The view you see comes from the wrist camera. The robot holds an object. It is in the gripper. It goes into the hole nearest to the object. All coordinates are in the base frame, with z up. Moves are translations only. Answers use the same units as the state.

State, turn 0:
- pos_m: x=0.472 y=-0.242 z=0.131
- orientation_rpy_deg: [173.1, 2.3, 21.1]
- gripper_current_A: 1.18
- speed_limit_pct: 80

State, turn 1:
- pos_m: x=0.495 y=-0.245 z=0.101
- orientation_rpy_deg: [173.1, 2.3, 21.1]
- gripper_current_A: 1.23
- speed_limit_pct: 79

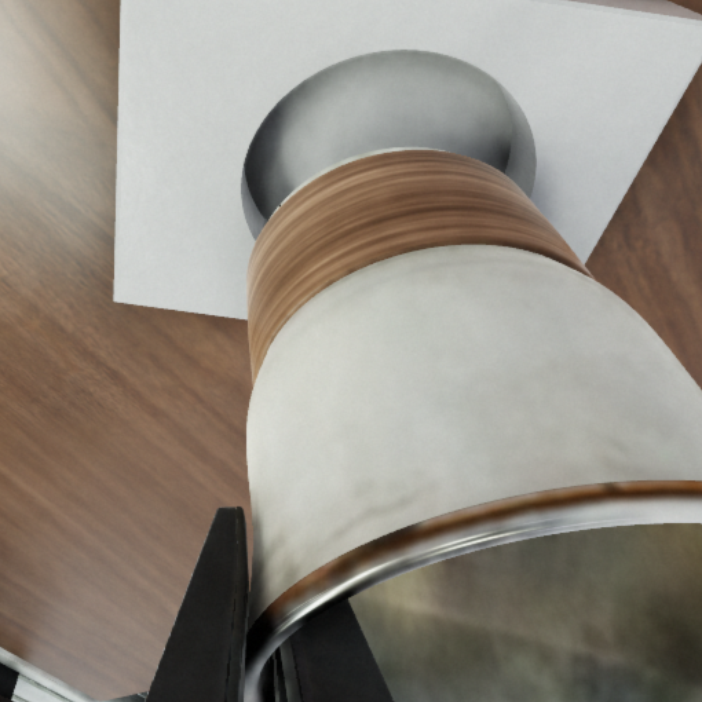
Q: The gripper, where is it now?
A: x=0.495 y=-0.245 z=0.101
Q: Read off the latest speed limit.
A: 79%
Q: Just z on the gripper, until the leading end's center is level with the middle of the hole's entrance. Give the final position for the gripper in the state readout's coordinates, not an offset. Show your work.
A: Now at x=0.495 y=-0.245 z=0.101
Move by x=0.000 y=0.000 z=-0.012
x: 0.495 + 0.000 = 0.495
y: -0.245 + 0.000 = -0.245
z: 0.101 - 0.012 = 0.089
So: x=0.495 y=-0.245 z=0.089
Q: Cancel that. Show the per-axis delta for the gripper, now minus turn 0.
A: x=0.023 y=-0.003 z=-0.030
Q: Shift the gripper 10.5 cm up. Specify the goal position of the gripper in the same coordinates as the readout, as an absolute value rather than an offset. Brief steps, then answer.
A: Now at x=0.495 y=-0.245 z=0.101
Move by x=0.000 y=0.000 z=0.105
x: 0.495 + 0.000 = 0.495
y: -0.245 + 0.000 = -0.245
z: 0.101 + 0.105 = 0.206
So: x=0.495 y=-0.245 z=0.206
